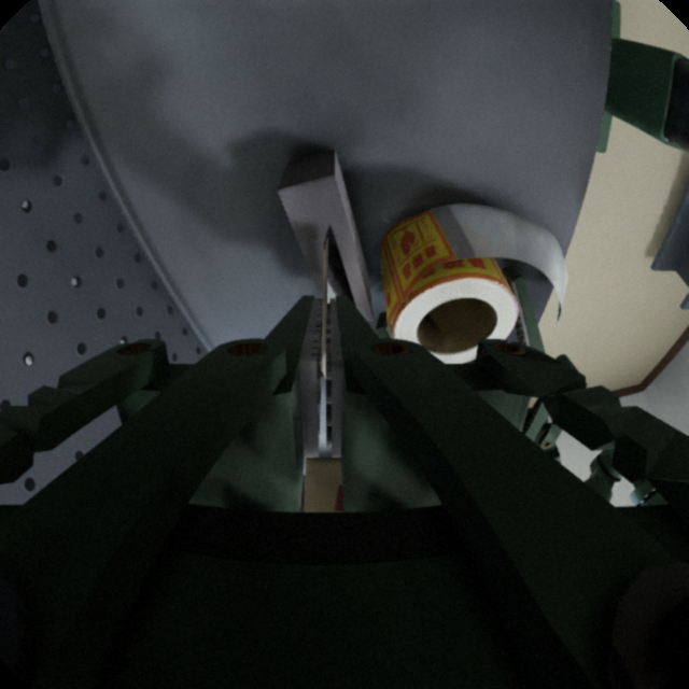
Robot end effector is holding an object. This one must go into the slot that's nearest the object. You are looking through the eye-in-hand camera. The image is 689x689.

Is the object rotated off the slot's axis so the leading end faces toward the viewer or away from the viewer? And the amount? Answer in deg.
toward, 6 degrees
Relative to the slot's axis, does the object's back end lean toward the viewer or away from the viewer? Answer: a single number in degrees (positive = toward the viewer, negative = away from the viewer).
-6
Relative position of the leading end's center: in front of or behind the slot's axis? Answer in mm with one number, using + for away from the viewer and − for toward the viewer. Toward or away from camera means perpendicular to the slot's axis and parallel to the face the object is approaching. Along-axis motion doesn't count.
1.6
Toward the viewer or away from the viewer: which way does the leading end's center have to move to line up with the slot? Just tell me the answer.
toward
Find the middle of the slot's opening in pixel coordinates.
(335, 273)
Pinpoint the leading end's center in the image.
(335, 279)
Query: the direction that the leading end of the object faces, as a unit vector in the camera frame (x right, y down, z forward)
[-0.03, -0.84, 0.54]
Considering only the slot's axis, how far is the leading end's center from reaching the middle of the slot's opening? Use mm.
2.9 mm
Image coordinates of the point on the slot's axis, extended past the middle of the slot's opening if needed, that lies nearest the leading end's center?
(335, 277)
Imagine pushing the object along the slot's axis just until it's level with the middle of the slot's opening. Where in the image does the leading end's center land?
(335, 276)
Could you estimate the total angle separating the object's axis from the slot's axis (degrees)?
6 degrees
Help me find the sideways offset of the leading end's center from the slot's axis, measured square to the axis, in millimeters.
1.7 mm
